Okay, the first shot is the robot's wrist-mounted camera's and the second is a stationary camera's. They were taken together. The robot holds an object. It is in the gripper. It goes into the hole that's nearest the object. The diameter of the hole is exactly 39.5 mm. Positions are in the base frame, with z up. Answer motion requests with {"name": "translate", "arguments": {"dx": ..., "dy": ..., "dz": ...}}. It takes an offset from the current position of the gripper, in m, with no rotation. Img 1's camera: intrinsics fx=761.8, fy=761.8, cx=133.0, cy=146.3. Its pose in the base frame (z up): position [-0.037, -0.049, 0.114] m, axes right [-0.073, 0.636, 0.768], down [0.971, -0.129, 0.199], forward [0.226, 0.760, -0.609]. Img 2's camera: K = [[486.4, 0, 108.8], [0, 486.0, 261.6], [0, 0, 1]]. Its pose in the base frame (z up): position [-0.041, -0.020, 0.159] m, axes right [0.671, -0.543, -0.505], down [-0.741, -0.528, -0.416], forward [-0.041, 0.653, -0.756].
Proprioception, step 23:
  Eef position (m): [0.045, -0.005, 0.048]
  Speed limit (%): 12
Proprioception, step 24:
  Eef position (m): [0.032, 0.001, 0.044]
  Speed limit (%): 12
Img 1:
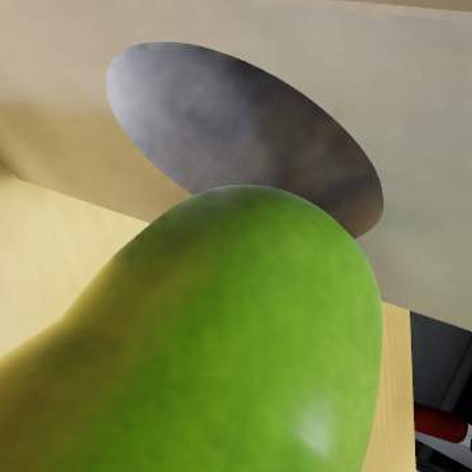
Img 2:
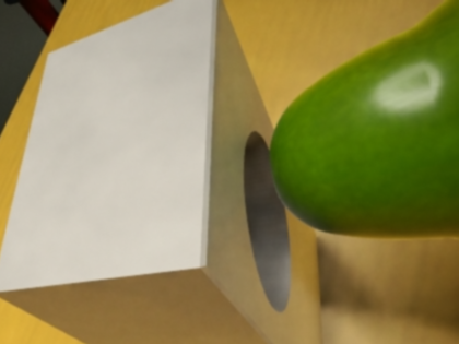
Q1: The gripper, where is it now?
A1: [0.032, 0.001, 0.044]
